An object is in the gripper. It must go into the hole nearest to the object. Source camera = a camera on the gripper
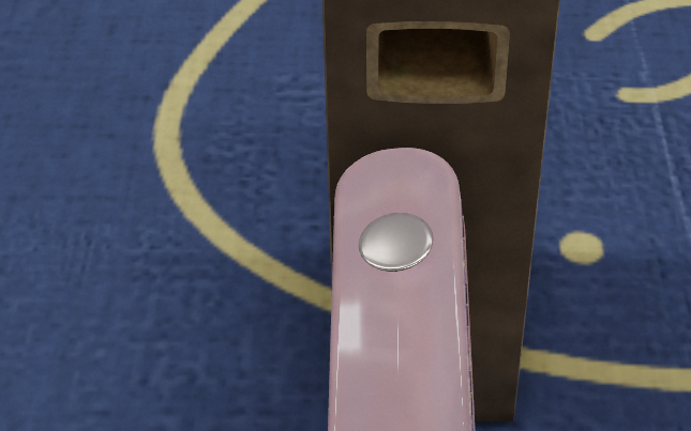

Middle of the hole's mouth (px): (437, 63)
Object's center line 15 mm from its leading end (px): (401, 299)
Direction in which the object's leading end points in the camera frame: [-0.04, -0.79, 0.61]
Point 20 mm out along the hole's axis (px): (442, 191)
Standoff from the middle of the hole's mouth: 17.6 mm
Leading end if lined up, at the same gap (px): (441, 174)
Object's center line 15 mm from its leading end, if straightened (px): (401, 283)
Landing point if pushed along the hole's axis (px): (399, 60)
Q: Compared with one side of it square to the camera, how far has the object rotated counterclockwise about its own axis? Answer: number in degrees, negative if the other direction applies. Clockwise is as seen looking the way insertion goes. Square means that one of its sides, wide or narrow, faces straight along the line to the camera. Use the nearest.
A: +7
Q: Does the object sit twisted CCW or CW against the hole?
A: It sits twisted 8° CCW.
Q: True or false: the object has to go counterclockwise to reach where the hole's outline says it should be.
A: False.
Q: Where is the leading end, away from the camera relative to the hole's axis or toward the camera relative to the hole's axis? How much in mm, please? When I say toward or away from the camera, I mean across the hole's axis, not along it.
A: 0.5 mm toward
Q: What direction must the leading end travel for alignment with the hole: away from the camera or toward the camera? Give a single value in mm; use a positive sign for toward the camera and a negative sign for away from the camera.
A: -0.5
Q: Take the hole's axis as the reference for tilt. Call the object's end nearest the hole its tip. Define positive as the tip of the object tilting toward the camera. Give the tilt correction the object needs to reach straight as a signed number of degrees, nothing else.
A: -8
